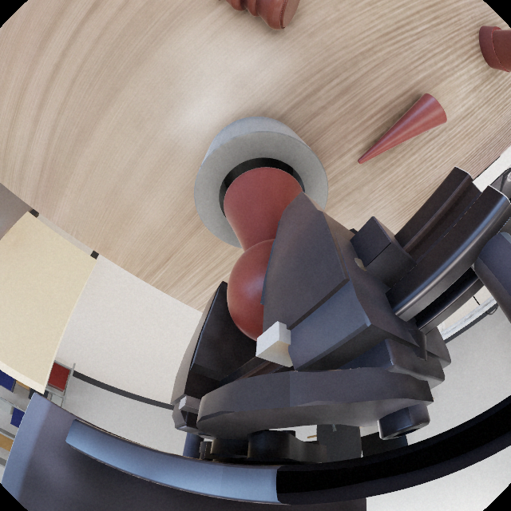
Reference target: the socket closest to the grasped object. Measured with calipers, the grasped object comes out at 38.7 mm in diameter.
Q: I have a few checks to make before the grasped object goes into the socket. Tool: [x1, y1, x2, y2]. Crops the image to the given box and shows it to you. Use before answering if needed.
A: [180, 130, 330, 280]
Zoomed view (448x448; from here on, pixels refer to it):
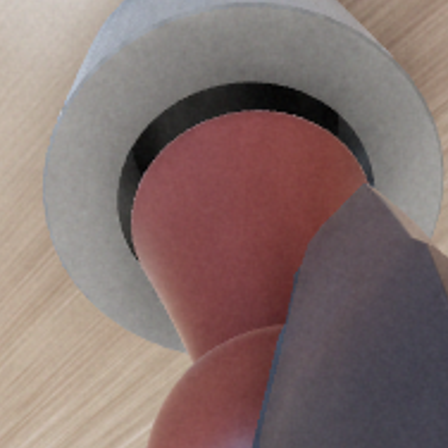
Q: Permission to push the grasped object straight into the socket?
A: Yes. It's lined up and straight, so guide it straight in.
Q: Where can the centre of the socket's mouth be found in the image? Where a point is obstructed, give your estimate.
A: [247, 205]
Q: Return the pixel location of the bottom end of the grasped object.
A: [252, 217]
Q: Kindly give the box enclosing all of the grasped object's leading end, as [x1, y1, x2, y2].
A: [133, 107, 367, 311]
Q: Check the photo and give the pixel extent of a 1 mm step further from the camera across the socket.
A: 5.2
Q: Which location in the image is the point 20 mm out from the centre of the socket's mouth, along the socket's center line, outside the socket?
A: [258, 270]
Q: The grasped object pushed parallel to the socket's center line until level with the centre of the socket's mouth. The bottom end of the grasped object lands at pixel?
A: [250, 205]
